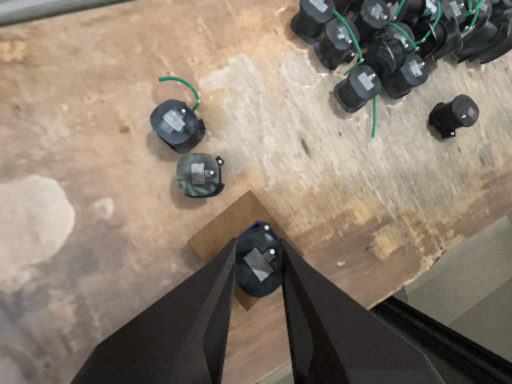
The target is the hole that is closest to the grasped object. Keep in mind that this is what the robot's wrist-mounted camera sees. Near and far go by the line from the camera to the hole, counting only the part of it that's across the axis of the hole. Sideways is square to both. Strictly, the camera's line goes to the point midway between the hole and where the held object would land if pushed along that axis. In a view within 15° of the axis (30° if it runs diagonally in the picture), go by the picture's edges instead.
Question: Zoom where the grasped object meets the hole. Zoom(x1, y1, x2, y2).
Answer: zoom(190, 180, 310, 300)
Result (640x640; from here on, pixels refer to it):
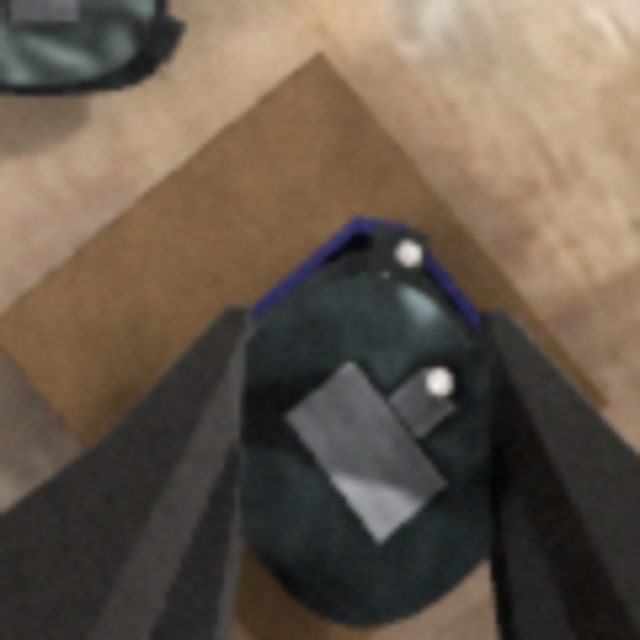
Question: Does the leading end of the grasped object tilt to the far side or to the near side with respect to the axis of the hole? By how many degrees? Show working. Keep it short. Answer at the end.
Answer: Leading end at (376, 400)
20 mm back along its center line: (377, 436)
If it were straight, that would be at (408, 453)
The difference has a component of 30.3 px to the near side
At about 9.0 px/mm, that's 30.3 / 9.0 = 3.4 mm
Its tail end leans asin(3.4 / 20) = 10° that way, so its leading end points to the far side
Final answer: far side, 10 deg
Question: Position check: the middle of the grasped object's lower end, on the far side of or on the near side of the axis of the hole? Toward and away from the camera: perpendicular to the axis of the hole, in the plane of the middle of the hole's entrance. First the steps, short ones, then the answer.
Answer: Leading end at (376, 400), hole at (361, 394)
Gap along the axis ≈ 13.0 mm
Pushed straight in, it lands at (360, 374)
Its miss has a component of 17.4 px to the near side
Scale that way ≈ 6.8 px/mm
Offset = 17.4 / 6.8 = 2.6 mm
Final answer: near side
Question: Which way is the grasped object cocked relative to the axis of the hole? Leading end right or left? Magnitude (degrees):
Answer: right, 6 deg
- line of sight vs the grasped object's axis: 11 deg
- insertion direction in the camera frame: [-0.15, 0.07, 0.99]
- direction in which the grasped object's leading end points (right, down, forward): [0.02, 0.17, 0.99]
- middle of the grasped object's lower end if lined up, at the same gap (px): (377, 422)
